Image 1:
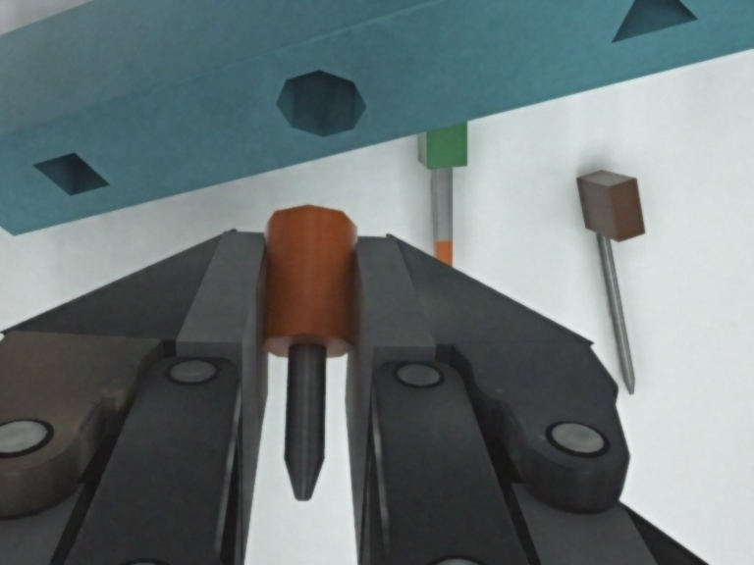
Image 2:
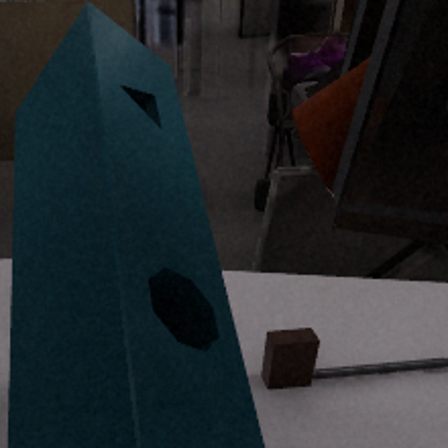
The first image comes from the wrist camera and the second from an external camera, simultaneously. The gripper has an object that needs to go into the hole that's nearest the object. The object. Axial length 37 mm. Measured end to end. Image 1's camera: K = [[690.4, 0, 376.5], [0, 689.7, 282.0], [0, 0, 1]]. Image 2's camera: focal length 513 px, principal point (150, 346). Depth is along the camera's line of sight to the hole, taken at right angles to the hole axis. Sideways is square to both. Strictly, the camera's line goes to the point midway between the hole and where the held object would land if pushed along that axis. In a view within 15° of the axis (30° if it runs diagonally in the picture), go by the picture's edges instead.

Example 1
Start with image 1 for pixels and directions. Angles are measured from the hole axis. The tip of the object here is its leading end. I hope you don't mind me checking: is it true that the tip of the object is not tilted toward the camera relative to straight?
No

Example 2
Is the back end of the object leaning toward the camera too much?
No

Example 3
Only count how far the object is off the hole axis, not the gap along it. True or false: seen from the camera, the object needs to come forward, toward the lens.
False

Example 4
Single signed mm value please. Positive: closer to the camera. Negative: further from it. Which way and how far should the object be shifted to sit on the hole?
-5.3

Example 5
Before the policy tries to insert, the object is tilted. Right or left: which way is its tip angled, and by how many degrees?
Left, 3 degrees

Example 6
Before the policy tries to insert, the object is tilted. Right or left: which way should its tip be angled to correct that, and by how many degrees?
Right, 3 degrees

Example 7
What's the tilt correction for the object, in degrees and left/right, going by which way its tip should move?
3° right
